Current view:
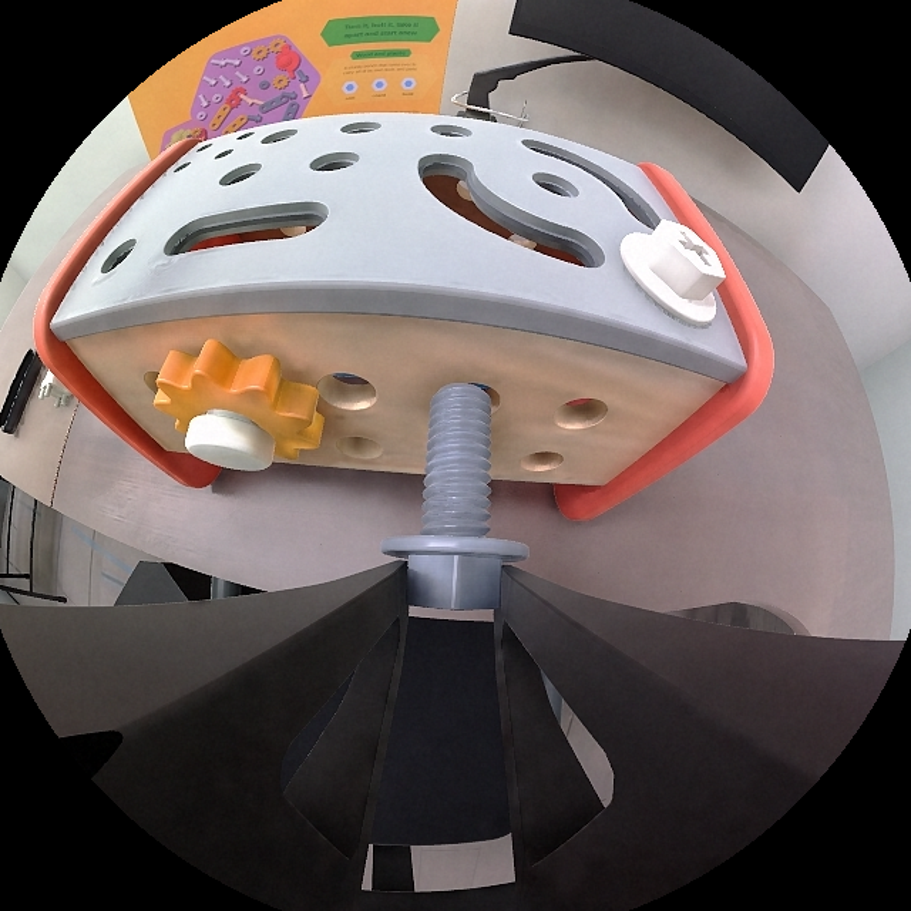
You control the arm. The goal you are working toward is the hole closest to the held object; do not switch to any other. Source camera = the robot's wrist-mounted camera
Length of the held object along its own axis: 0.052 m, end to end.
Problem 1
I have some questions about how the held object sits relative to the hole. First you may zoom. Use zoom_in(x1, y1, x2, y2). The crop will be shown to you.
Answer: zoom_in(300, 270, 630, 600)
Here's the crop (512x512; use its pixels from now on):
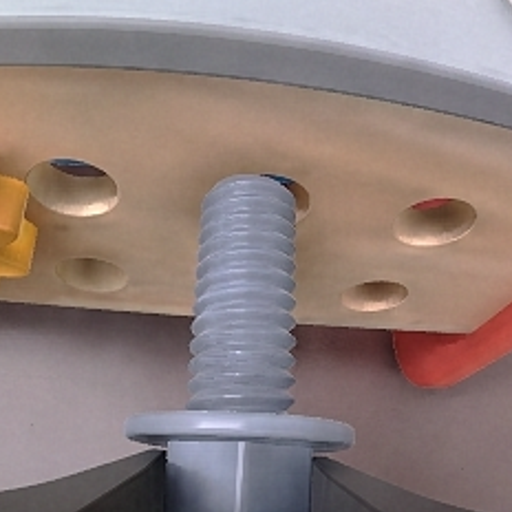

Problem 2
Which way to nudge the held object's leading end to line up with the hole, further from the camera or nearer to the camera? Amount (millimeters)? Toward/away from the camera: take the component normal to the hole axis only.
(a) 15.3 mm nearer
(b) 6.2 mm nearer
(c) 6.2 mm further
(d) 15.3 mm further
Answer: c

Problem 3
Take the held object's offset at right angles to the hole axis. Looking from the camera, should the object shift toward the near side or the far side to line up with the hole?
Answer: Far side

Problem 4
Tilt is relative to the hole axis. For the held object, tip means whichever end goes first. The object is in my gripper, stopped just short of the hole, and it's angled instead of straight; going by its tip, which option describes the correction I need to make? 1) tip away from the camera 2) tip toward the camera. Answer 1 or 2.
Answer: 1

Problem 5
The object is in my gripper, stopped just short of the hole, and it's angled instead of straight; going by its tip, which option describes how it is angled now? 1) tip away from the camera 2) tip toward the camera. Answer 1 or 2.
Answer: 2

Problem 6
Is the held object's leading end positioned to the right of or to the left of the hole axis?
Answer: left

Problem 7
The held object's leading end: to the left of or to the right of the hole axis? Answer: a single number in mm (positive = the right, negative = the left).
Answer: -1.9

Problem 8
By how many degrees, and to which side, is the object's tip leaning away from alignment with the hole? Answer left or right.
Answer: 2 degrees, right

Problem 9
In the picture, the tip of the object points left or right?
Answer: right
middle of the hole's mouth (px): x=262, y=204
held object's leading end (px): x=251, y=194
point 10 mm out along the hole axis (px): x=263, y=251
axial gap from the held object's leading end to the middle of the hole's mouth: 2.5 mm
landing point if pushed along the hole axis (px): x=252, y=183
